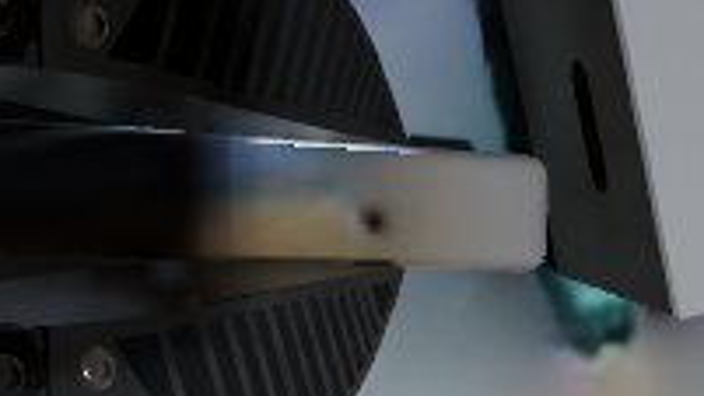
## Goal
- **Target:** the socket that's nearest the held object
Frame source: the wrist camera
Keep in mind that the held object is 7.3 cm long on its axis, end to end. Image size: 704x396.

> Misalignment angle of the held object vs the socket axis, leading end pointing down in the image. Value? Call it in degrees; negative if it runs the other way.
12.7
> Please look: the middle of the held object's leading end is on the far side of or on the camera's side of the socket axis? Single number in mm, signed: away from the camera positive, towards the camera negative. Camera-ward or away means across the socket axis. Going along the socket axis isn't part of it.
5.6
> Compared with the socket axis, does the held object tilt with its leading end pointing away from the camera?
Yes
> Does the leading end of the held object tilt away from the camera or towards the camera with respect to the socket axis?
Away
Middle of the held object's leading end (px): [544, 214]
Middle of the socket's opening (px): [589, 127]
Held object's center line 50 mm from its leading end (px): [118, 193]
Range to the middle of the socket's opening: 19.9 cm
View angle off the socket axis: 77.8 deg
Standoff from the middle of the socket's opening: 7.1 mm
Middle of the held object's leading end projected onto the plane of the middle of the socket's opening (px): [596, 204]
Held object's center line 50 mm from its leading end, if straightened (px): [134, 286]
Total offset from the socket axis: 11.6 mm
